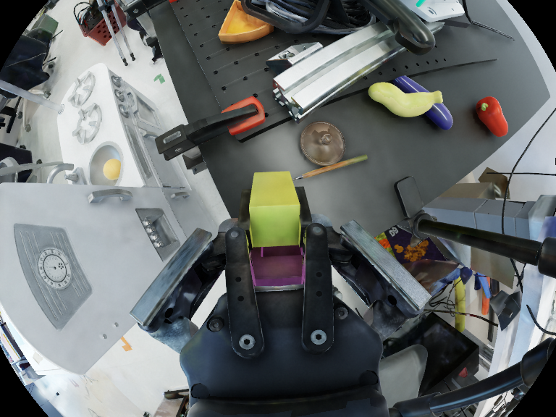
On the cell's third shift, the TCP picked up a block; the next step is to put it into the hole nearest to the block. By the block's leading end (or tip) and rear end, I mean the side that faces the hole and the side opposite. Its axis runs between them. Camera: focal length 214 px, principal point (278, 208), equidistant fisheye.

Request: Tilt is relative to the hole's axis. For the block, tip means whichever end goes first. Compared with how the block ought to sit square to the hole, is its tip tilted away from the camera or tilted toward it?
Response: Toward it
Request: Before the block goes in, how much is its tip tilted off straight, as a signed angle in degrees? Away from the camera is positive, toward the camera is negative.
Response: -6°
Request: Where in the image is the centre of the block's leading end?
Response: (274, 221)
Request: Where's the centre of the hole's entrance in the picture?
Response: (280, 226)
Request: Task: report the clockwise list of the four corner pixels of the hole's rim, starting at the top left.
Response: (262, 205), (295, 204), (305, 254), (260, 256)
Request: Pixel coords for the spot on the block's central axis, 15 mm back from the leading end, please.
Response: (273, 204)
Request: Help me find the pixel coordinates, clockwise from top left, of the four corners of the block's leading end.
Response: (256, 204), (289, 202), (298, 245), (253, 247)
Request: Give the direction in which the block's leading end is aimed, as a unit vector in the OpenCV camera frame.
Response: [0.02, 0.88, 0.48]
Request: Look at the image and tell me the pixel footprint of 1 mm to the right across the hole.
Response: 1.3
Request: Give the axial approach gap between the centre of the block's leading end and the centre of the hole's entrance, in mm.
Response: 5.5
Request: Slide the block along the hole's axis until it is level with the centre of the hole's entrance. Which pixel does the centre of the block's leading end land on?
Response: (274, 227)
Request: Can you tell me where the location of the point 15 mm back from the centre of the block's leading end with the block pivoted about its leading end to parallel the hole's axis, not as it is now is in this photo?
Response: (273, 205)
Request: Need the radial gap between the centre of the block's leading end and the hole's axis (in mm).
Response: 4.9
